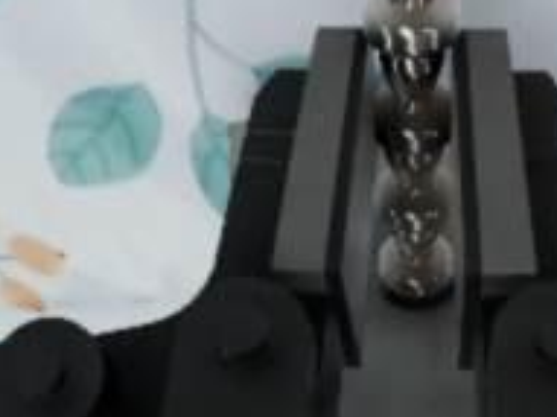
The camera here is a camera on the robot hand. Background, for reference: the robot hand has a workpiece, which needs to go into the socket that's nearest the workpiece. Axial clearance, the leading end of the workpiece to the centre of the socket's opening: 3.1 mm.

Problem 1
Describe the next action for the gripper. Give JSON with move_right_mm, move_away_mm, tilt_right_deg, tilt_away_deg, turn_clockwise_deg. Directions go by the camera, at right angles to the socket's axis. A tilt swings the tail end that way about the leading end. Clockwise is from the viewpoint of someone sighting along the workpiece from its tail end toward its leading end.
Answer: {"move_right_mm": 0.1, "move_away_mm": 1.5, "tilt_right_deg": 0, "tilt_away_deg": 1, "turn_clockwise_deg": 0}
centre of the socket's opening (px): (417, 277)
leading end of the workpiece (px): (416, 272)
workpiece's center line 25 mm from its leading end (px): (413, 165)
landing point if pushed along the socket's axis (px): (417, 284)
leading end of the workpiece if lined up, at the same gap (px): (417, 265)
